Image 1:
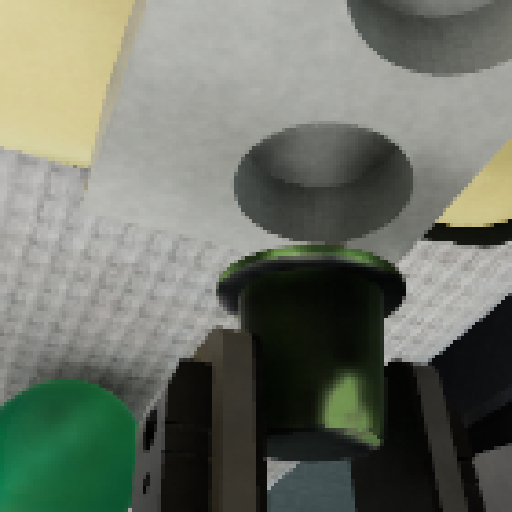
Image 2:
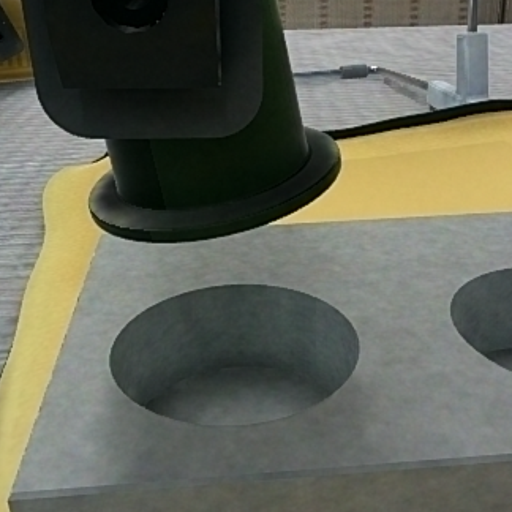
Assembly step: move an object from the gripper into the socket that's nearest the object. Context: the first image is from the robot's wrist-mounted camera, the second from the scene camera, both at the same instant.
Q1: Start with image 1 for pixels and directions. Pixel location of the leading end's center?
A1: [311, 288]
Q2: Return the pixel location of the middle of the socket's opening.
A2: [324, 188]
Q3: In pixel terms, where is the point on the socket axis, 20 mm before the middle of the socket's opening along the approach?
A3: [328, 268]
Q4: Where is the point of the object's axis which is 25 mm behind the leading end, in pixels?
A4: [312, 426]
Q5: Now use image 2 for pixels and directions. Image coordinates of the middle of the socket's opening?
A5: [235, 343]
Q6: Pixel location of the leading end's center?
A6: [216, 181]
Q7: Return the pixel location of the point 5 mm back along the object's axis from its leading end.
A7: [208, 147]
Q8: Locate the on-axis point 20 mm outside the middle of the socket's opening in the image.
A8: [228, 218]
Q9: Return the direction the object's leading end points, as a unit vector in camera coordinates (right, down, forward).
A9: [0.17, 0.86, 0.48]
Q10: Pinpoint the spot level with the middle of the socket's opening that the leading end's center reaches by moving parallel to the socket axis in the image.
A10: [226, 333]
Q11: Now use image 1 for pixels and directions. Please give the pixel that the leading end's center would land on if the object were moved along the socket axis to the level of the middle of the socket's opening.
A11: [308, 188]
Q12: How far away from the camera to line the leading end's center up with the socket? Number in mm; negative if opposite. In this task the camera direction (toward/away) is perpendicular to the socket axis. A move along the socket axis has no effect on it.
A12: 0
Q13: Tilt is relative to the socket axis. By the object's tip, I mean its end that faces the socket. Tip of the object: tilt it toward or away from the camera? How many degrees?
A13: Away, 8.9°
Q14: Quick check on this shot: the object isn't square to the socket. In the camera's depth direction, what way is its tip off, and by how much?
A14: Toward the camera, 8.9°
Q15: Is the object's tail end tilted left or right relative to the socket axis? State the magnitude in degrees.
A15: Left, 1.5°
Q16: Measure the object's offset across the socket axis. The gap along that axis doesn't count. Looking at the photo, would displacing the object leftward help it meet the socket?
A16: No
